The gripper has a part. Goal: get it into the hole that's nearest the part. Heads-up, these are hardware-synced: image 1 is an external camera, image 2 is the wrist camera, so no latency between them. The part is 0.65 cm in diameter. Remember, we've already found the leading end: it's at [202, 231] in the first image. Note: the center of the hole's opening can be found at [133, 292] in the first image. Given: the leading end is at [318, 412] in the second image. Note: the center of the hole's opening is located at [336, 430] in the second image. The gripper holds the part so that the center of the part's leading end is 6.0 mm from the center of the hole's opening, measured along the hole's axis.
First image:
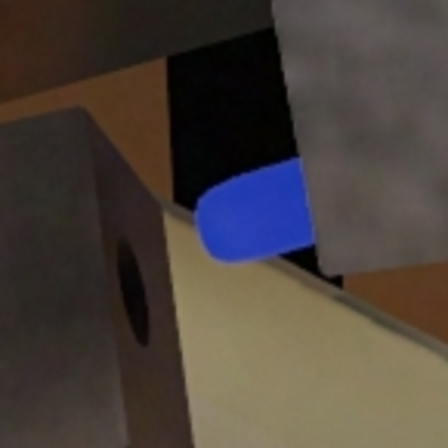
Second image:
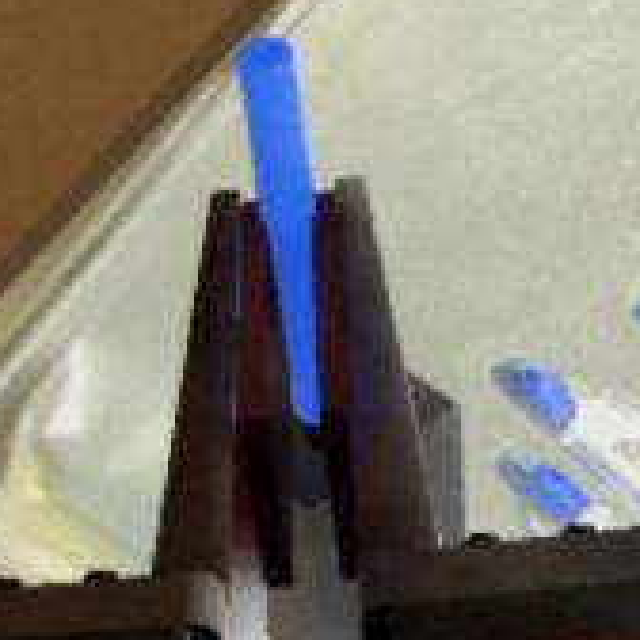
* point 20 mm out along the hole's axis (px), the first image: [392, 235]
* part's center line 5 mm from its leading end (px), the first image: [265, 212]
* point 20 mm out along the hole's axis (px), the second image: [324, 313]
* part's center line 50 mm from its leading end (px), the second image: [271, 97]
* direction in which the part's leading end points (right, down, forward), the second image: [0.11, 0.72, 0.68]
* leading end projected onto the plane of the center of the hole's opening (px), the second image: [321, 446]
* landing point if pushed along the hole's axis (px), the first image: [125, 248]

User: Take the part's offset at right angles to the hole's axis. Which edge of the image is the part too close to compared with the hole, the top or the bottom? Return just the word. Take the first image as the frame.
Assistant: top

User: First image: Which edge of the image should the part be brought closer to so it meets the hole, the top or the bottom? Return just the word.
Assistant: bottom

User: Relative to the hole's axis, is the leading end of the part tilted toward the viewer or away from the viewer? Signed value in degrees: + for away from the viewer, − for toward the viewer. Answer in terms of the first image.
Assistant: 1

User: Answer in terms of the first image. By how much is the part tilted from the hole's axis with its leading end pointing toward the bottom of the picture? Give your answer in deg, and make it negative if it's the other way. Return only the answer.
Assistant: 4

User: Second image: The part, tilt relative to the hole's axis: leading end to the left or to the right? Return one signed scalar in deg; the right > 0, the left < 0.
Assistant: 1

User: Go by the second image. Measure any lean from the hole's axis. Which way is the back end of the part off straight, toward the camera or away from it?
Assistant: Toward the camera, by 4°.

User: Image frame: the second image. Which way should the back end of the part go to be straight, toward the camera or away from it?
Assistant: Away from the camera, by 4°.
